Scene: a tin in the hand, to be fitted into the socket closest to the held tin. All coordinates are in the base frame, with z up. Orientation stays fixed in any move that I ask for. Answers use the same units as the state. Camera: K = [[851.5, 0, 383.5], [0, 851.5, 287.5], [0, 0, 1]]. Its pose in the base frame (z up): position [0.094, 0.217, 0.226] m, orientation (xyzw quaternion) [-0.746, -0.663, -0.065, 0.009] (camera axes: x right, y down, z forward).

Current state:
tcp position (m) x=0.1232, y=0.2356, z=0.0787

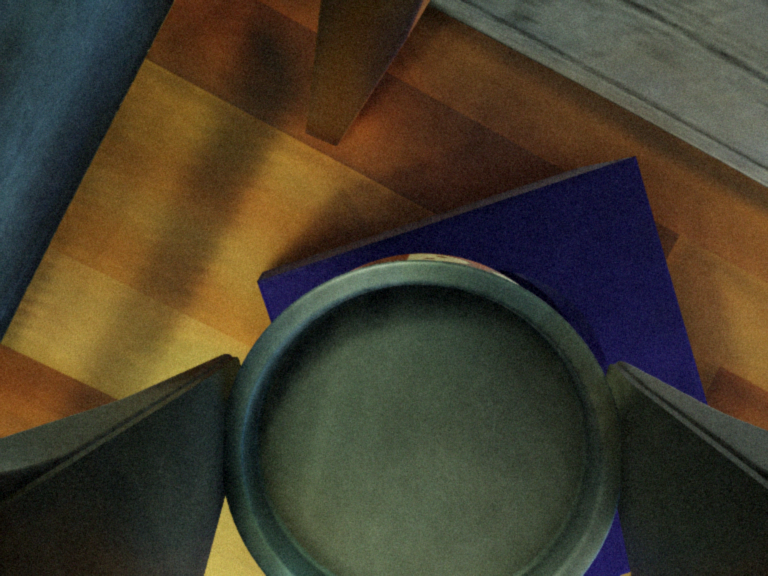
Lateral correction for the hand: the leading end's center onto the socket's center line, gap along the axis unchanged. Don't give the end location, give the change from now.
x=0.0083, y=0.0207, z=0.0000

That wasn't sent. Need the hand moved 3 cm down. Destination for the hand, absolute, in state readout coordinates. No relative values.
x=0.1232, y=0.2356, z=0.0487
